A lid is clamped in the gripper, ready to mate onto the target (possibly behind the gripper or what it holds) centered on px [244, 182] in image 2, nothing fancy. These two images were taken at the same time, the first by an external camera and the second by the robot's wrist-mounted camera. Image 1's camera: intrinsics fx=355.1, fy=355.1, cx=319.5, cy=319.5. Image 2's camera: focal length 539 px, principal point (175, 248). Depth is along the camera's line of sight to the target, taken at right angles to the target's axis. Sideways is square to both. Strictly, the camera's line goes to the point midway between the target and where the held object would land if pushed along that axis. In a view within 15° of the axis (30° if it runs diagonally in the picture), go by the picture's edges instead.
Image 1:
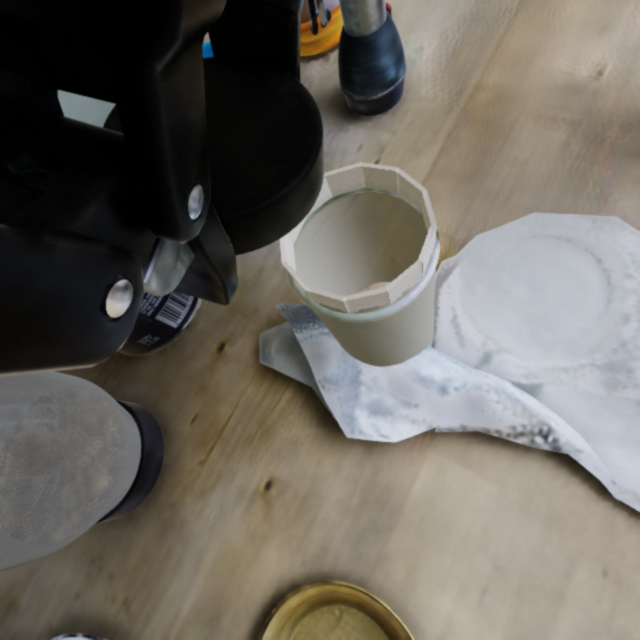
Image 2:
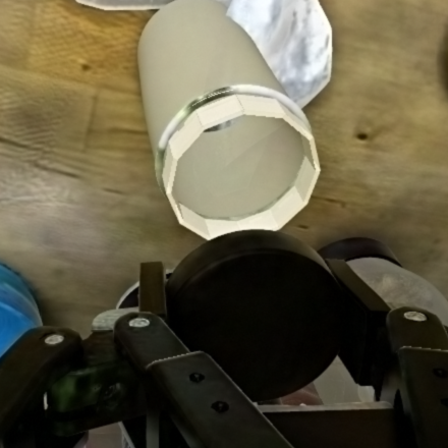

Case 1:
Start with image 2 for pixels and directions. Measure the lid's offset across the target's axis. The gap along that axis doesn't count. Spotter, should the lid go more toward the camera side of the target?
Yes
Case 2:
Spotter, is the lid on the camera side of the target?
No
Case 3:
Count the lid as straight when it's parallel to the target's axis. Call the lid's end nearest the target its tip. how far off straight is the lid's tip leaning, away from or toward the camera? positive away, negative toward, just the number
+14°
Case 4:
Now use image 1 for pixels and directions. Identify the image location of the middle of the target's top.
(352, 227)
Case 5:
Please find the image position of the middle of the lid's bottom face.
(226, 172)
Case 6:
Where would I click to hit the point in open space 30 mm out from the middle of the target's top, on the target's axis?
(325, 144)
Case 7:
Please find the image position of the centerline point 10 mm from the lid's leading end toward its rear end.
(214, 140)
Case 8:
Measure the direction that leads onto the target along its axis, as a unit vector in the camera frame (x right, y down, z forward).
[0.26, 0.33, 0.91]
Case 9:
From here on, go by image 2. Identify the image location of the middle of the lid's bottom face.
(247, 306)
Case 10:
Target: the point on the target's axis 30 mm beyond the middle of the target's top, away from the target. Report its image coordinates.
(273, 248)
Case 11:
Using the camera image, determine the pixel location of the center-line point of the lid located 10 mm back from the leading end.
(254, 326)
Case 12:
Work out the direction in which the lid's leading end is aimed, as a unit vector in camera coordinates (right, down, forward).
[-0.07, -0.44, 0.90]
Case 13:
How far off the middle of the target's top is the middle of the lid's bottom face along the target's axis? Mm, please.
20.6 mm
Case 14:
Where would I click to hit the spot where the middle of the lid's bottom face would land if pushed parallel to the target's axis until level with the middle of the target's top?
(232, 260)
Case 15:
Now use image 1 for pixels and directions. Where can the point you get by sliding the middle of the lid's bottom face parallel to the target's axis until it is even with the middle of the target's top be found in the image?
(260, 219)
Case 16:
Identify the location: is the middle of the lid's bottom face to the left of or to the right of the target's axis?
left
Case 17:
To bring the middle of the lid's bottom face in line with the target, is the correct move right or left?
right
